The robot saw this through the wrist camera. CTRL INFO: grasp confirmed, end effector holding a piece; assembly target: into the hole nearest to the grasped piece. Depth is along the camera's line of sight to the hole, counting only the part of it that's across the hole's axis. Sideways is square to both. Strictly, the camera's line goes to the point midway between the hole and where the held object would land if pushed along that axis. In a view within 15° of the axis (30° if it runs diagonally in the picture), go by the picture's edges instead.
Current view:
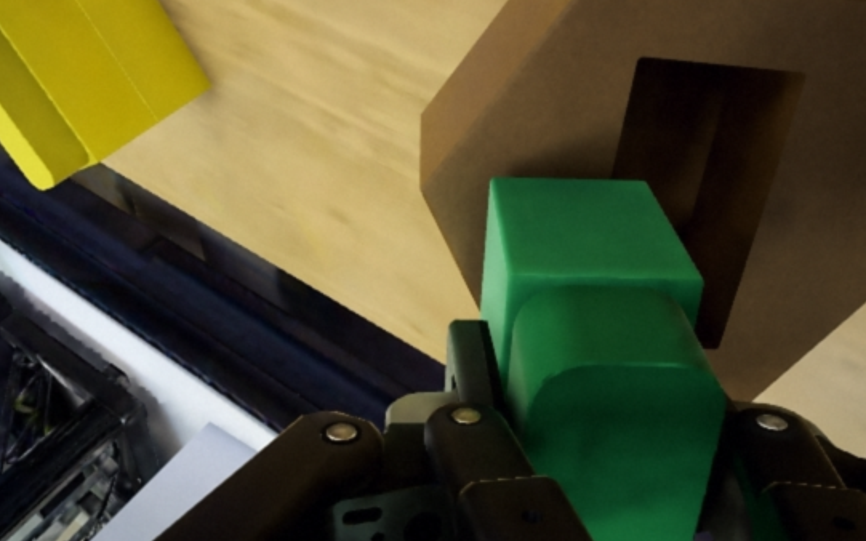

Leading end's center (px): (552, 311)
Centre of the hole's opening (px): (681, 215)
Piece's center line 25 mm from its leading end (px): (571, 384)
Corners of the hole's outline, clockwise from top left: (638, 56), (807, 72), (718, 350), (574, 336)
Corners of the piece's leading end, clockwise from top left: (490, 176), (647, 180), (605, 426), (471, 422)
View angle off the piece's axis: 35 degrees
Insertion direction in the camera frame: [0.03, -0.44, 0.90]
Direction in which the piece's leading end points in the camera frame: [0.02, -0.45, 0.89]
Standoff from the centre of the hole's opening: 2.8 mm
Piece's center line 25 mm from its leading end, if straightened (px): (571, 383)
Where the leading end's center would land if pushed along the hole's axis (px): (550, 304)

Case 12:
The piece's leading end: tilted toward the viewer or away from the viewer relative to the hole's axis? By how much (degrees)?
1 degree toward

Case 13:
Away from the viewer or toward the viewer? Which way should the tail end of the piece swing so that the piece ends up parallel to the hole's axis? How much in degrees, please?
1 degree toward

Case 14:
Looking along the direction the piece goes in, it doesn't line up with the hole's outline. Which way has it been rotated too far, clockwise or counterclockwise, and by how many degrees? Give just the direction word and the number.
counterclockwise 4

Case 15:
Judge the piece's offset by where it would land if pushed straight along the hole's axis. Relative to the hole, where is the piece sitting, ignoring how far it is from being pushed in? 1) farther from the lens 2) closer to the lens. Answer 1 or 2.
1

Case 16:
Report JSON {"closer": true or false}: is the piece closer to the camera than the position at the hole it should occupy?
{"closer": false}

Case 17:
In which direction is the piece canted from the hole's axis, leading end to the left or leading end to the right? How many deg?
0 degrees
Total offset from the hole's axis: 33.4 mm
